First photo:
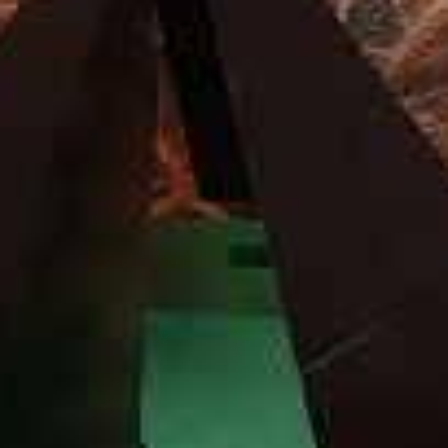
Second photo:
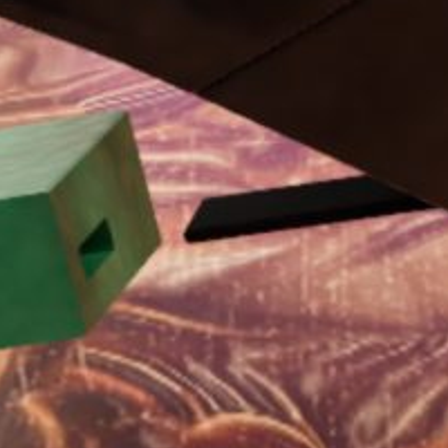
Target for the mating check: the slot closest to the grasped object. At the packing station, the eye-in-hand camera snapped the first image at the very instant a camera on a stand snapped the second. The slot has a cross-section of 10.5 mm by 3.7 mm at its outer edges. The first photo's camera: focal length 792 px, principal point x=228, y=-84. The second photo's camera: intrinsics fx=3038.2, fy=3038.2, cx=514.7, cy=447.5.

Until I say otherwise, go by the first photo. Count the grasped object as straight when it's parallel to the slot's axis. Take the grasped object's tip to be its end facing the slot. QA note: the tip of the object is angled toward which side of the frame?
Left

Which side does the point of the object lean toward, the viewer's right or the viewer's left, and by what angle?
The viewer's left, 1.7°

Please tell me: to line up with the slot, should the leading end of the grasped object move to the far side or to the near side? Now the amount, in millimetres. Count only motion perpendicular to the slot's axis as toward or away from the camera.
Near side, 0.5 mm

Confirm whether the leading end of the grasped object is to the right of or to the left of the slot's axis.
Left

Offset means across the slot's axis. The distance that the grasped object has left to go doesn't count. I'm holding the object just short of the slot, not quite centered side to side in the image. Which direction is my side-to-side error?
Leftward.

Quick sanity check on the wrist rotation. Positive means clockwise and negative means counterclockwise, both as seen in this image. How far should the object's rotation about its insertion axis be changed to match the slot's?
6.5°

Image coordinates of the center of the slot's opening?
x=267, y=256

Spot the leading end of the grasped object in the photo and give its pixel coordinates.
x=233, y=198

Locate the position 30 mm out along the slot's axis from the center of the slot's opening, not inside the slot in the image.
x=222, y=64

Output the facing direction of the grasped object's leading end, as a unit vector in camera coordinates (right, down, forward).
[0.16, 0.91, 0.38]

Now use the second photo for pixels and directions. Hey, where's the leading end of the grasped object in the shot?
x=193, y=221

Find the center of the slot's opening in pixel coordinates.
x=96, y=248

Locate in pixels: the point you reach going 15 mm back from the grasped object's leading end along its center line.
x=330, y=201

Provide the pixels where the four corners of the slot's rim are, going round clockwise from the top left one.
x=106, y=216, x=115, y=248, x=86, y=281, x=77, y=248

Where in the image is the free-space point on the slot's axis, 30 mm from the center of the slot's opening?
x=372, y=205

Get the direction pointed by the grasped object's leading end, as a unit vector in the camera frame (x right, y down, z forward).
[-0.96, 0.12, 0.25]

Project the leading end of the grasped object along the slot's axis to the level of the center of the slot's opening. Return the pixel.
x=102, y=235

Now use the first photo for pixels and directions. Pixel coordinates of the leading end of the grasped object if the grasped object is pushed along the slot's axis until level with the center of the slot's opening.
x=248, y=259
